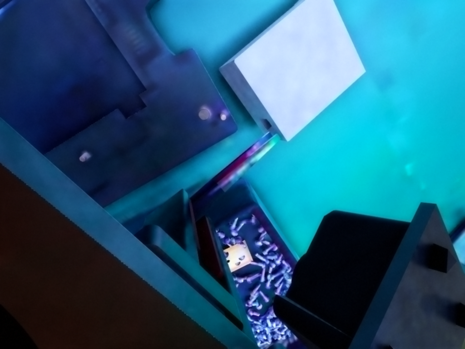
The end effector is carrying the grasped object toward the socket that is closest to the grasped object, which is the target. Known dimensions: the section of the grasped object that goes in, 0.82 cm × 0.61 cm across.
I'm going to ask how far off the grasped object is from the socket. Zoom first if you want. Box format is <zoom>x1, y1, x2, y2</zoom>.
<zoom>210, 90, 310, 190</zoom>
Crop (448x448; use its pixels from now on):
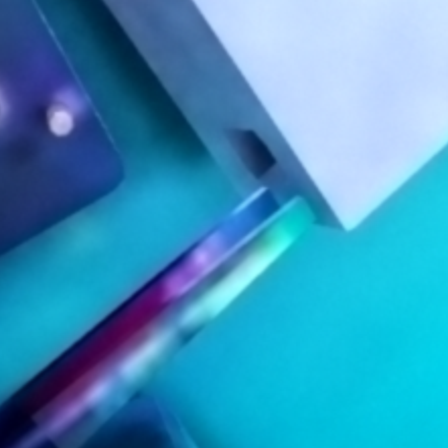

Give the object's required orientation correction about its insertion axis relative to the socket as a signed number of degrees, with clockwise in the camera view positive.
-6°

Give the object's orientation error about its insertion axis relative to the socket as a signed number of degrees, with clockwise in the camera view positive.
6°

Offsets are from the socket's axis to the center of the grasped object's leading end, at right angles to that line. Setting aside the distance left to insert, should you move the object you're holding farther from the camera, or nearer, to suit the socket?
Farther

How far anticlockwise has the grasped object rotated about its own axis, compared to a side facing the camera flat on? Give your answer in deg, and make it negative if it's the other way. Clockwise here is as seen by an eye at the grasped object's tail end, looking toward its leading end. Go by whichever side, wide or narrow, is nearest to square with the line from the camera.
-29

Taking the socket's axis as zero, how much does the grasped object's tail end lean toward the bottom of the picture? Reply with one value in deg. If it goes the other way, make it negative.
1

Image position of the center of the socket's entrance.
[255, 155]

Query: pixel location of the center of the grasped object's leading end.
[289, 201]

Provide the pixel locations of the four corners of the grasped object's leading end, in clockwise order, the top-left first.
[263, 184], [302, 196], [316, 219], [276, 206]

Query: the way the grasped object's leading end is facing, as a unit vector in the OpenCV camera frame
[0.73, -0.67, 0.11]

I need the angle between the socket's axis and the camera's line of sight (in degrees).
72 deg

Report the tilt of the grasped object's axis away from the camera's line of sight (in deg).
71 deg

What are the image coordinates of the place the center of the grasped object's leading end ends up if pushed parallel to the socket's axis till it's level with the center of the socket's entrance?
[296, 195]

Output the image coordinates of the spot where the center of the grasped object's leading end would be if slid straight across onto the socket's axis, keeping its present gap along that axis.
[248, 162]
